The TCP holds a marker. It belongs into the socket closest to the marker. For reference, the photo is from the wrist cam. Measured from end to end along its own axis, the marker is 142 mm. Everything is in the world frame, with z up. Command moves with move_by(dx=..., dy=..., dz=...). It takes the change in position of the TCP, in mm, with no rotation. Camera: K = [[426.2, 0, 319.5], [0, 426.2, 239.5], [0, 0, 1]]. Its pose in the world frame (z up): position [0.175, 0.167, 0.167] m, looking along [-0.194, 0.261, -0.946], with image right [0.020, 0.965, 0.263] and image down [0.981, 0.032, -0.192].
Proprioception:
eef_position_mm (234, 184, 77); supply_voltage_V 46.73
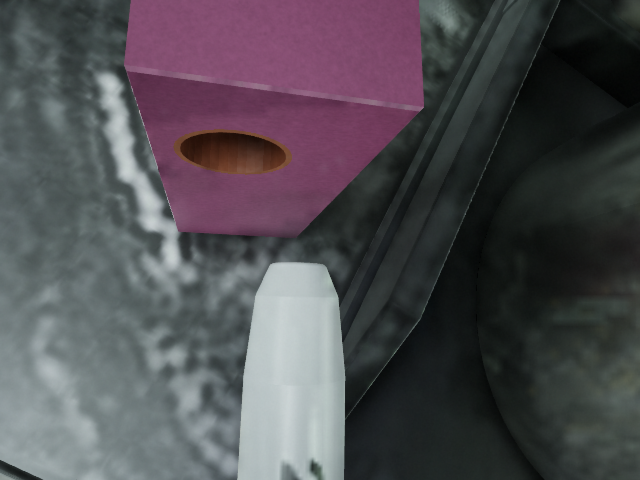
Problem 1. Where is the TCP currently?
(234, 184, 77)
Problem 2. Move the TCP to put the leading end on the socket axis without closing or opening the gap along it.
move_by(dx=0, dy=-13, dz=-6)
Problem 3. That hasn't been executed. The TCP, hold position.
move_by(dx=0, dy=0, dz=0)
